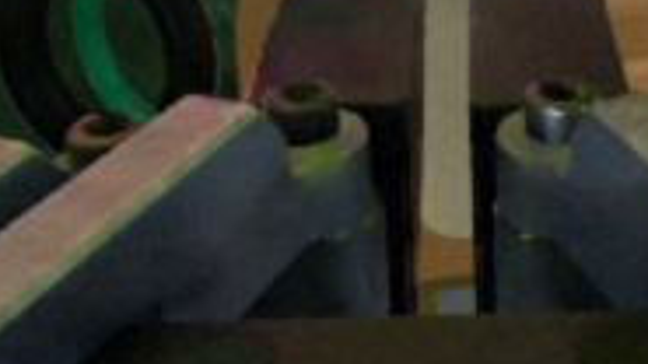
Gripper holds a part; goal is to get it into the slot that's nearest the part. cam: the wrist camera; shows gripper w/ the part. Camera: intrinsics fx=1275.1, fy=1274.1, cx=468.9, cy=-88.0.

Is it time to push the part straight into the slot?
Not yet. Swing the part's rear end 3° closer to the camera, pivoting on its leading end. Turn it 19° counterclockwise, as seen from its rear end. Move the part 4.0 mm right and 5.0 mm closer to the camera. Then slide it straight in.
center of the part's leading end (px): (455, 234)
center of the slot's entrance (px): (483, 298)
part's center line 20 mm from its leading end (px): (452, 125)
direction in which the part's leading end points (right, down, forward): [0.02, 0.85, 0.52]
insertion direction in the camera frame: [-0.01, 0.82, 0.57]
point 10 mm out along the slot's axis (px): (483, 250)
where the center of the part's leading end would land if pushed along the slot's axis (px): (455, 270)
